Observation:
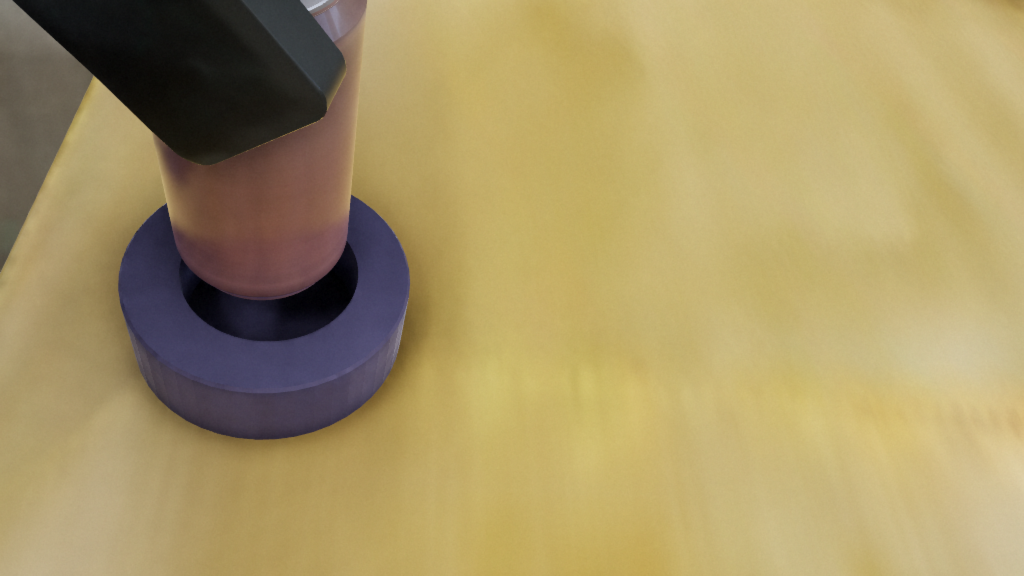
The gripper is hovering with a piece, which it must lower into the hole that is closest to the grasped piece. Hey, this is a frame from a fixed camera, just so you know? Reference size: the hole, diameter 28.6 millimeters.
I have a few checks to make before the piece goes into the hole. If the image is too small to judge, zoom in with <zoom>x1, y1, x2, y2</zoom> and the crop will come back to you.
<zoom>110, 80, 460, 430</zoom>
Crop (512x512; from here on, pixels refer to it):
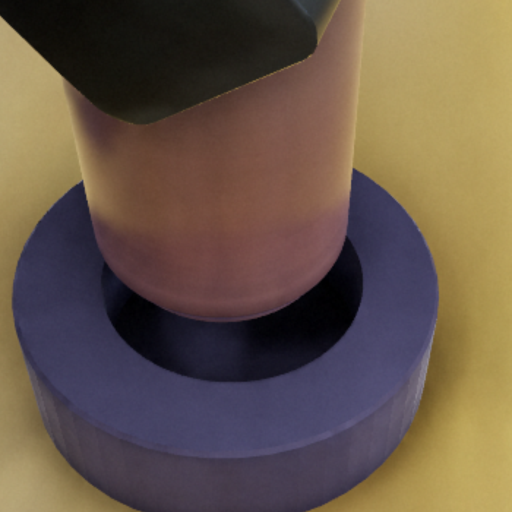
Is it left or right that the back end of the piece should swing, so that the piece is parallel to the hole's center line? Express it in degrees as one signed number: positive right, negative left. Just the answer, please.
1
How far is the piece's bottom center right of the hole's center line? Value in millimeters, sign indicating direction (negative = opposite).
-1.0
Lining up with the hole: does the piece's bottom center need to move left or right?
right
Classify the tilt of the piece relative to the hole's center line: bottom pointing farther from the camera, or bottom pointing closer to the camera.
farther
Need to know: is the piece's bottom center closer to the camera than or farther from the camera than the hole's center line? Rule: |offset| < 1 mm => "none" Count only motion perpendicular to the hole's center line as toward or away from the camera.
farther
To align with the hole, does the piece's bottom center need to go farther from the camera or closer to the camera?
closer
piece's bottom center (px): x=225, y=236
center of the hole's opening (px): x=236, y=277
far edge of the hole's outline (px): x=232, y=185
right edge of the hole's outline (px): x=362, y=274
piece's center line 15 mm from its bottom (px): x=220, y=151
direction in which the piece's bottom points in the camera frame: [-0.22, 0.55, 0.80]
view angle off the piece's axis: 37°
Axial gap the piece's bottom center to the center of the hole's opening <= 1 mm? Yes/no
yes
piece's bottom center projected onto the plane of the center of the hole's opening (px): x=225, y=242
